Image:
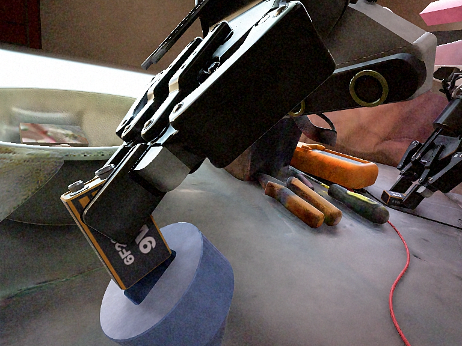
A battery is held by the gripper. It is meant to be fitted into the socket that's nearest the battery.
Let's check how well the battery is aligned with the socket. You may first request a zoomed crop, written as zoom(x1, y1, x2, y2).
zoom(0, 116, 230, 346)
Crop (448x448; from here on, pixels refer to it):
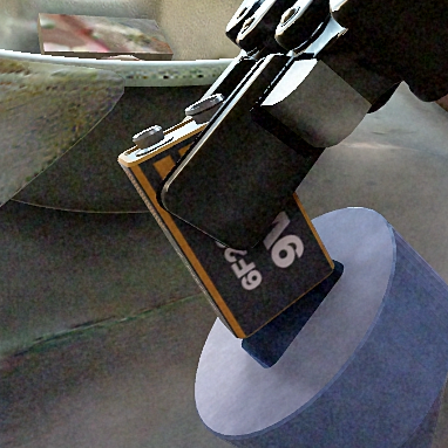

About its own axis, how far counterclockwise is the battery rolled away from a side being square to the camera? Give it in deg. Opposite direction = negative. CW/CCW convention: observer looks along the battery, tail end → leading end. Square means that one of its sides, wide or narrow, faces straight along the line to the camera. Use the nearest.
10

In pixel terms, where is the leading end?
(279, 293)

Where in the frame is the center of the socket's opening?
(292, 305)

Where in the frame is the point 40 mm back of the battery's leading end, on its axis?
(194, 148)

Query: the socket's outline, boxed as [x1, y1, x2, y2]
[237, 249, 348, 372]

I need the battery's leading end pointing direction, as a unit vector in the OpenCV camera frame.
[0.36, 0.88, 0.32]

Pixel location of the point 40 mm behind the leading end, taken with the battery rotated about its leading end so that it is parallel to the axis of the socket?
(145, 186)

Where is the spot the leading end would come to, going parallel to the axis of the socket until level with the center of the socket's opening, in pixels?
(293, 305)
